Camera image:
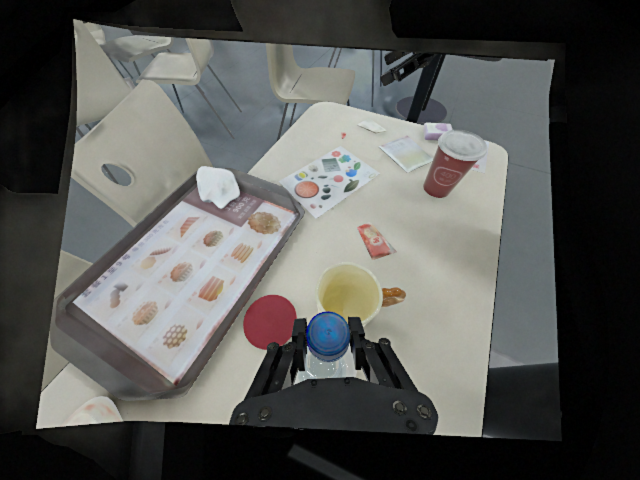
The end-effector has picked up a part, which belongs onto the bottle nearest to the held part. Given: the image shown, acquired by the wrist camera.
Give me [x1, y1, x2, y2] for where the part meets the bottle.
[280, 290, 410, 420]
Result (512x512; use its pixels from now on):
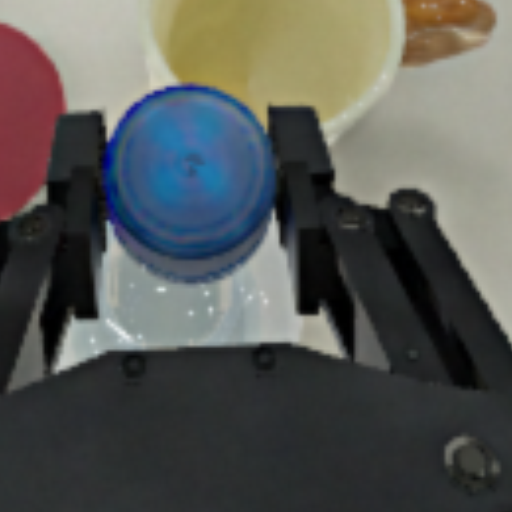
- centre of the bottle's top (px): [169, 275]
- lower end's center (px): [189, 196]
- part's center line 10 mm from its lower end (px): [189, 177]
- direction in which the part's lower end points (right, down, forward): [0.02, 0.67, 0.75]
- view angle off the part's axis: 18°
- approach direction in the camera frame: [0.00, 0.53, 0.85]
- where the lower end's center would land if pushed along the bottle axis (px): [186, 210]
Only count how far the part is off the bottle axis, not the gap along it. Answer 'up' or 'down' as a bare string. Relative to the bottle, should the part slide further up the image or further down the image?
down
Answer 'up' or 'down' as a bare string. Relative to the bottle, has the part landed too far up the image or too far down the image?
up
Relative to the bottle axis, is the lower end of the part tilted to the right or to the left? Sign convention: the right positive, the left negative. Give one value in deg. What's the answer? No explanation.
1
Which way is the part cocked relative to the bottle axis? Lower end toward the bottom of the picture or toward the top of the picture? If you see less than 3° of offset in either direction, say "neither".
down
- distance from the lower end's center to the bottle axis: 13 mm
